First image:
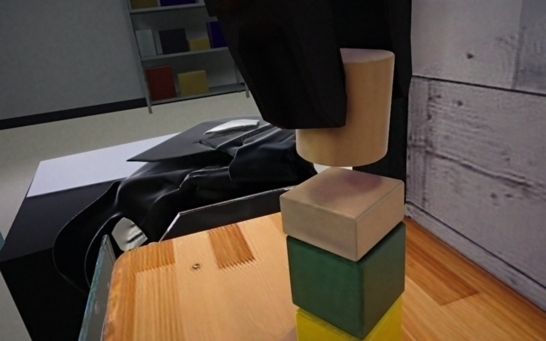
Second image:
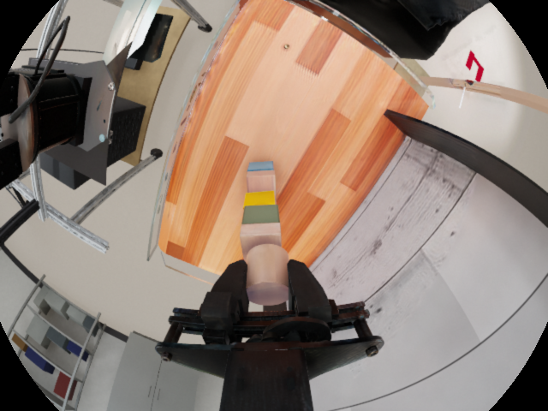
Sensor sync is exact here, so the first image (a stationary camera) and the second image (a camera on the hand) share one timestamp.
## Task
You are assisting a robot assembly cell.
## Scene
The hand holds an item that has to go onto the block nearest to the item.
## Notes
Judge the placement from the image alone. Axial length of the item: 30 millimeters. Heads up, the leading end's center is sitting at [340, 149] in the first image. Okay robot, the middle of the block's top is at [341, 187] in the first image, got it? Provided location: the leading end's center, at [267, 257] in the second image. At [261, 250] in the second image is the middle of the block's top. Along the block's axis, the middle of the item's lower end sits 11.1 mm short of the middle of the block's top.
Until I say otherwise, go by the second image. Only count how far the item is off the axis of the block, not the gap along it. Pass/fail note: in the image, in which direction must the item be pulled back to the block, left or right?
Left

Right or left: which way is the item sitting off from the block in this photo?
right

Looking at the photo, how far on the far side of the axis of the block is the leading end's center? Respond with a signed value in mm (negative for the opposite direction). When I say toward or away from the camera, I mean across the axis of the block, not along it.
-3.1

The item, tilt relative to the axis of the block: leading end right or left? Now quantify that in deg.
left, 0.3°

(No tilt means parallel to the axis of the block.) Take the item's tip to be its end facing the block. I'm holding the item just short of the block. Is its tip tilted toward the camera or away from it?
Toward the camera.
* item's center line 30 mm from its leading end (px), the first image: [343, 54]
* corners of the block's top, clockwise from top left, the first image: [277, 194], [330, 164], [405, 179], [356, 218]
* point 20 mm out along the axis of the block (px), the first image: [338, 127]
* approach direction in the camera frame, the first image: [0.11, 0.92, 0.37]
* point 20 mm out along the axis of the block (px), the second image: [261, 270]
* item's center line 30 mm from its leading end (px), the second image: [268, 295]
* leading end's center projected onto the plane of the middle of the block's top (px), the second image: [267, 247]
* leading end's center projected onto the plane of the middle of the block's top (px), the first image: [342, 180]
